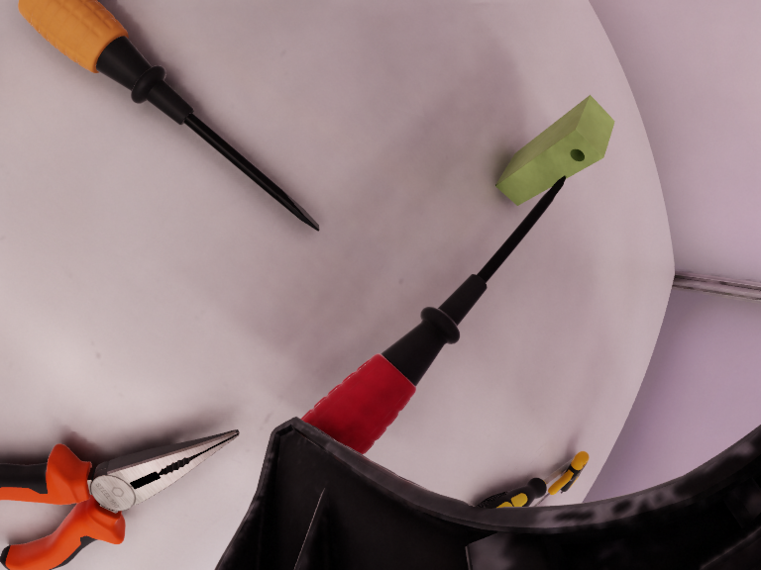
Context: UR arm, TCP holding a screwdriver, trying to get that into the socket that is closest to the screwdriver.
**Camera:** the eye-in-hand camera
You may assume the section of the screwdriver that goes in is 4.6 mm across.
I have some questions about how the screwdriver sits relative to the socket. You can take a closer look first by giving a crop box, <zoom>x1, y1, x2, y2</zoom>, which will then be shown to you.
<zoom>510, 130, 610, 230</zoom>
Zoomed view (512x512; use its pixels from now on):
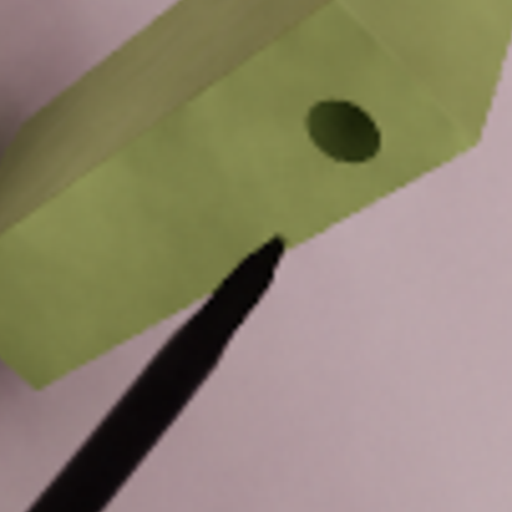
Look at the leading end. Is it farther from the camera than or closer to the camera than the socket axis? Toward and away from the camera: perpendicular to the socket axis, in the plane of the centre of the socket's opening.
farther
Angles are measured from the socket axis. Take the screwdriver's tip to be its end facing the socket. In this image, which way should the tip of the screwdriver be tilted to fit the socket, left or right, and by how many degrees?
Left, 9 degrees
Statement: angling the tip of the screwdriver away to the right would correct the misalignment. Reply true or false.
false
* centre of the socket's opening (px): (343, 131)
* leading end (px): (279, 241)
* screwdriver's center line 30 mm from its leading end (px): (111, 453)
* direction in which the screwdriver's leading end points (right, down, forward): [0.69, -0.70, 0.18]
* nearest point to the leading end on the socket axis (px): (306, 219)
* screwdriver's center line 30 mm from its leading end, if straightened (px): (164, 488)
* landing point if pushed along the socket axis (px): (317, 153)
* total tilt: 9°
